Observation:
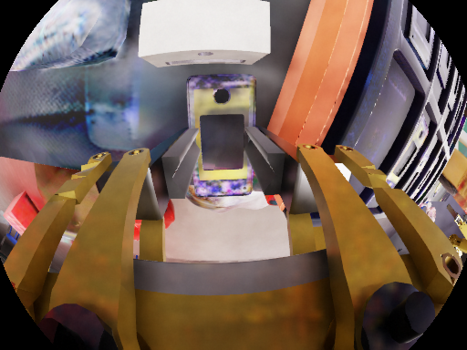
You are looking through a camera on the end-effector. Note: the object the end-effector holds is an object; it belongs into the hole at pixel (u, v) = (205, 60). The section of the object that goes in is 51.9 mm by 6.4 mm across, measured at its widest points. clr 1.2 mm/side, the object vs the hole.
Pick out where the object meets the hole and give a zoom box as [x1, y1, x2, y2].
[90, 30, 330, 270]
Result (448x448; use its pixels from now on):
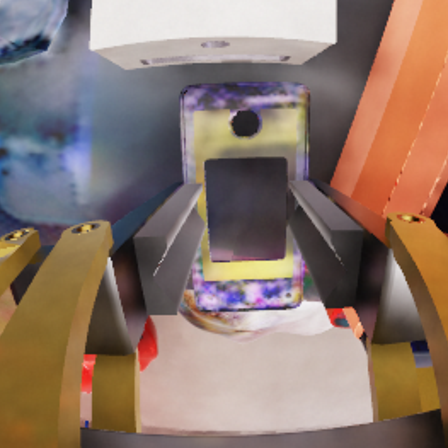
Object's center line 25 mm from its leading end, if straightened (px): (244, 142)
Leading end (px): (244, 83)

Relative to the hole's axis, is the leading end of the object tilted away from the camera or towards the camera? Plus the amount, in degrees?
0 deg
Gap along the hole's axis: 11.0 mm

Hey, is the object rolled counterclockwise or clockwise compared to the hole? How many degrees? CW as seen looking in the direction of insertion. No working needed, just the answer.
5 deg counterclockwise

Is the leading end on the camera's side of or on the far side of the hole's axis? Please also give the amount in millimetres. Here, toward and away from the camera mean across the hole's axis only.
Hard to tell from this view: somewhere between 5.0 mm to the camera's side and 9.0 mm to the far side. I'd look again from closer, or from another side.
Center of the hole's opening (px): (215, 57)
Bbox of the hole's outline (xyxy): [144, 56, 285, 64]
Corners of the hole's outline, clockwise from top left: (144, 60), (285, 56), (281, 60), (149, 64)
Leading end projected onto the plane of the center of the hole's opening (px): (245, 57)
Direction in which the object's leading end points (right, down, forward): [0.00, -0.90, -0.44]
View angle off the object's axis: 82 deg
